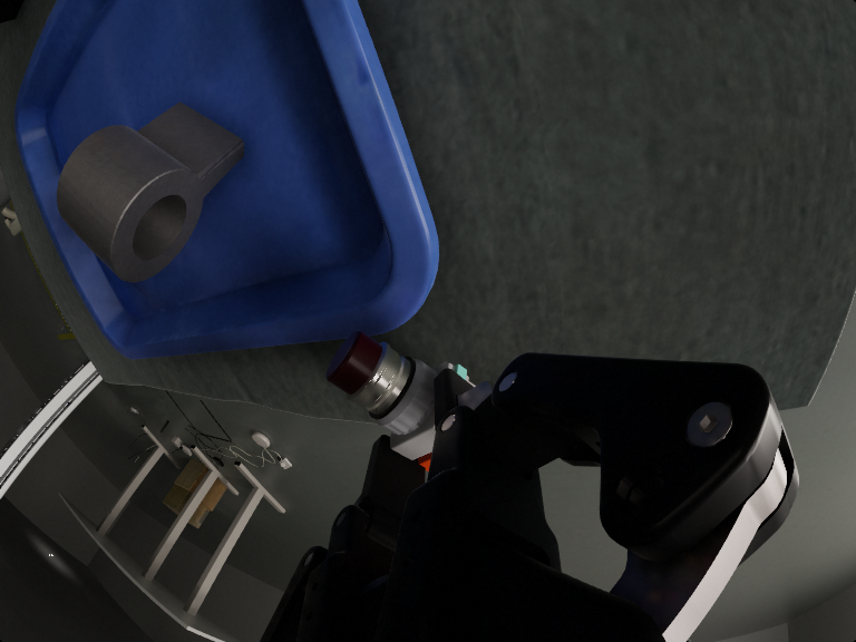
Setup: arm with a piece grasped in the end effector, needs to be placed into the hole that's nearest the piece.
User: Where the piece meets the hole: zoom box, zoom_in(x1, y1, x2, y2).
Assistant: zoom_in(100, 100, 560, 560)
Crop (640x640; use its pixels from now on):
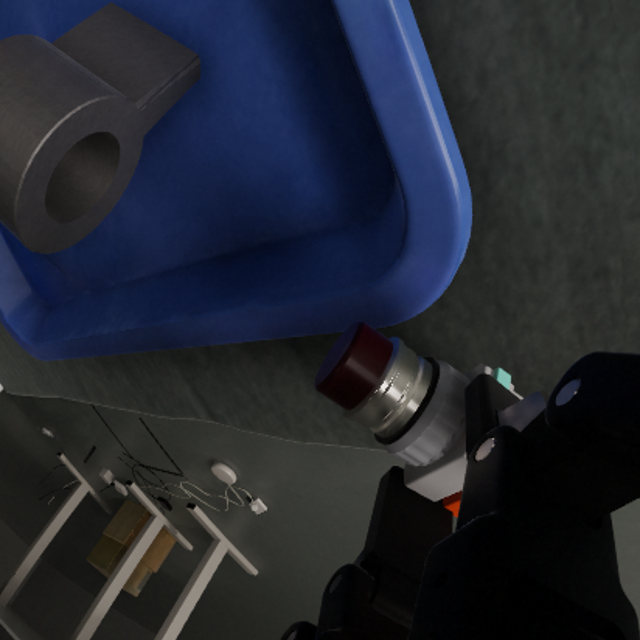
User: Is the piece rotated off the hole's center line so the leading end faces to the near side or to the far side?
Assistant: near side
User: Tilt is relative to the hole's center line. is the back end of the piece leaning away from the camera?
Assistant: yes
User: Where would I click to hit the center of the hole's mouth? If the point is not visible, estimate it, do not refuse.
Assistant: (83, 178)
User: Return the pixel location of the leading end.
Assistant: (335, 353)
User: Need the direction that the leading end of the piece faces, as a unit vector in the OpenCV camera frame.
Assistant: [-0.75, -0.57, -0.32]
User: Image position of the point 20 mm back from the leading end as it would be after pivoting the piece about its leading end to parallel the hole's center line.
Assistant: (402, 397)
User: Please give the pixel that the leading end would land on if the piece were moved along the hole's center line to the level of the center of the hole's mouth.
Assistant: (88, 170)
